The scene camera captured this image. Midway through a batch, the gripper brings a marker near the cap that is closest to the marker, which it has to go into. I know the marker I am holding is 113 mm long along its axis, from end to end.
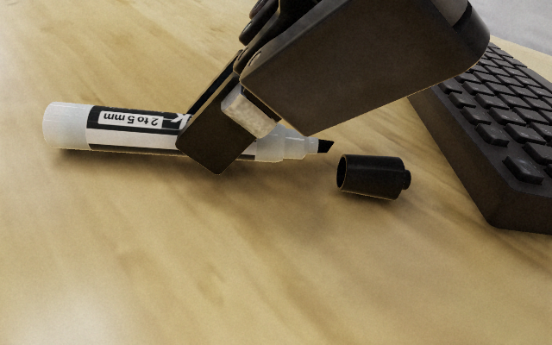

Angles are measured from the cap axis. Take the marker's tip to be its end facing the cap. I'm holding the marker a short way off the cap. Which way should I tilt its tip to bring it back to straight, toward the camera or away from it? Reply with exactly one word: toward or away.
away

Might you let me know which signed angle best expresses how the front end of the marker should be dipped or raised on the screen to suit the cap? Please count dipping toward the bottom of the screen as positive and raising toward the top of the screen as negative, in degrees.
+2°

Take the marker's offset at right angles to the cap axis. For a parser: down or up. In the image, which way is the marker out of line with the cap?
up

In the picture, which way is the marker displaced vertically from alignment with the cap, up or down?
Up
